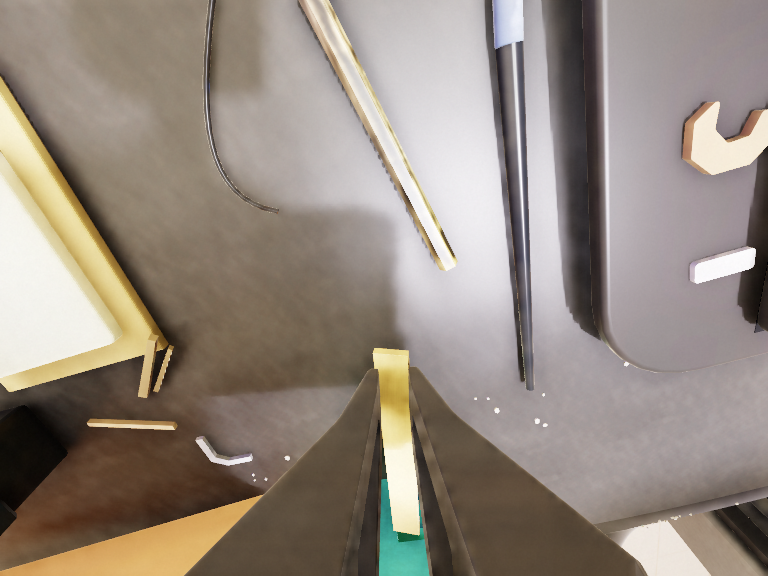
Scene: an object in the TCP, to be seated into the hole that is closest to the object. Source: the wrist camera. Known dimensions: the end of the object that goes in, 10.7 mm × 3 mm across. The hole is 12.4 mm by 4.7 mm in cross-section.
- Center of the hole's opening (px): (412, 534)
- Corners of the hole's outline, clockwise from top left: (397, 530), (425, 527), (427, 538), (398, 542)
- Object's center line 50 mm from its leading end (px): (399, 440)
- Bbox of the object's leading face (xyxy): [393, 524, 419, 535]
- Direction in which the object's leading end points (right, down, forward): [0.08, 0.91, 0.40]
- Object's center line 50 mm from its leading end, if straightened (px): (397, 440)
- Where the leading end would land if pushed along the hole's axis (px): (407, 539)
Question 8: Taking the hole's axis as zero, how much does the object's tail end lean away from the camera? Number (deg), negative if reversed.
0
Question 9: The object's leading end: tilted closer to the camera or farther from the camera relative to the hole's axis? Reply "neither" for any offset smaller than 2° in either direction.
neither
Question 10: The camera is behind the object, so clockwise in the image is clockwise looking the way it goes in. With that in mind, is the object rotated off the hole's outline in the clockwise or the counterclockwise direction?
It's rotated off in the clockwise direction.
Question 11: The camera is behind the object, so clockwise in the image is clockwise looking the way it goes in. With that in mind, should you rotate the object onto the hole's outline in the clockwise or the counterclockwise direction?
Rotate it in the counterclockwise direction.
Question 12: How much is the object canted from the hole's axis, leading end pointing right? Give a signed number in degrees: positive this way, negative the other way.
-1
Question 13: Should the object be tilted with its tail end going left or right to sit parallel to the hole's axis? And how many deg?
Left, 1°
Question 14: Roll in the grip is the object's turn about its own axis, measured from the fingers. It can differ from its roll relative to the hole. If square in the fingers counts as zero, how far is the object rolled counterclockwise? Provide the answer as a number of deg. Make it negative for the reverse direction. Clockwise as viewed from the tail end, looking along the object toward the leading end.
-11
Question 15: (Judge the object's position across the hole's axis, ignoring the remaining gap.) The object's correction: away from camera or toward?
Away from the camera.
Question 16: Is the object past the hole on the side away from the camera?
No
